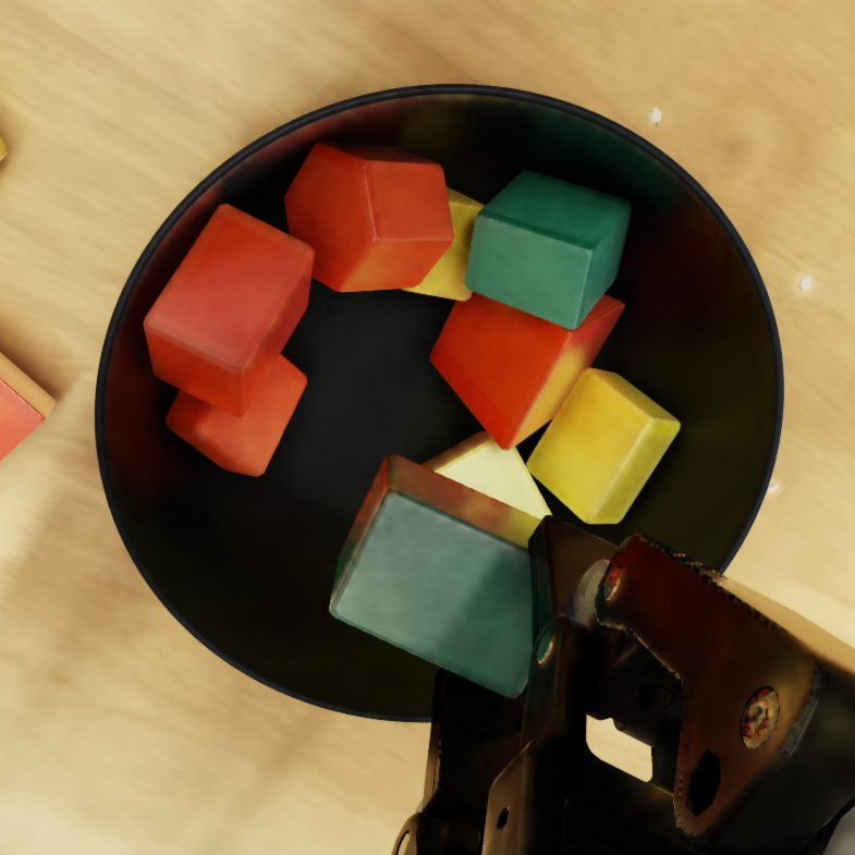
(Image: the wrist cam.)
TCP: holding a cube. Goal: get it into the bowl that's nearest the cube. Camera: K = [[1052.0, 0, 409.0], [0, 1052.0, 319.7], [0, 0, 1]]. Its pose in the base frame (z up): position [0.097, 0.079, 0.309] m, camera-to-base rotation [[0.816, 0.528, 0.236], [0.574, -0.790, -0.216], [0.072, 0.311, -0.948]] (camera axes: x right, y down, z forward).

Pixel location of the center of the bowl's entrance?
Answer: [447, 436]
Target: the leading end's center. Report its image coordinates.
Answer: [445, 539]
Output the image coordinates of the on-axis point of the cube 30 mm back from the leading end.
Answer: [451, 585]
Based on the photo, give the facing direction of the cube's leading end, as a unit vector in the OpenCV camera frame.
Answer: [0.00, -0.09, 1.00]
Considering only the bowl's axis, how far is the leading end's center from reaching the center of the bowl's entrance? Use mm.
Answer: 29.9 mm
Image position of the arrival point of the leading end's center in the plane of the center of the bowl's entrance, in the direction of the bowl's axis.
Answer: [432, 479]
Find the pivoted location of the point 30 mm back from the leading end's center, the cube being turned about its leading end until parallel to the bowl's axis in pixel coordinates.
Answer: [461, 617]
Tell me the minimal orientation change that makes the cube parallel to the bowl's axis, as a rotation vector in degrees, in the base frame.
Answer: [8, 11, 0]
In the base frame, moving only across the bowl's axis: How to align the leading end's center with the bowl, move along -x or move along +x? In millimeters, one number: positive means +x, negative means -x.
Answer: -3.8
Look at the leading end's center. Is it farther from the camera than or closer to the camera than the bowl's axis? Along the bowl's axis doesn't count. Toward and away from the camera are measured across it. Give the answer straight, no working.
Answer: farther
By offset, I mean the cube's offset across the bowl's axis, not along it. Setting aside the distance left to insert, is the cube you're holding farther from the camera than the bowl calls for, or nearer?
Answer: Farther
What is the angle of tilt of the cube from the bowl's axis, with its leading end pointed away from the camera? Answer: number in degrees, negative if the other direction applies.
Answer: 14
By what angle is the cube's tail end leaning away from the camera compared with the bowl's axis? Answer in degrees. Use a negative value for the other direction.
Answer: -14
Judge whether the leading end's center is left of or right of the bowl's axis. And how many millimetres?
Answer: left, 5.8 mm
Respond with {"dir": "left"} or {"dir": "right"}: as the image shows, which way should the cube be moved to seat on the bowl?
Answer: {"dir": "right"}
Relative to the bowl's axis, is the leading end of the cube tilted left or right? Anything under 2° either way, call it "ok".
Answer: ok
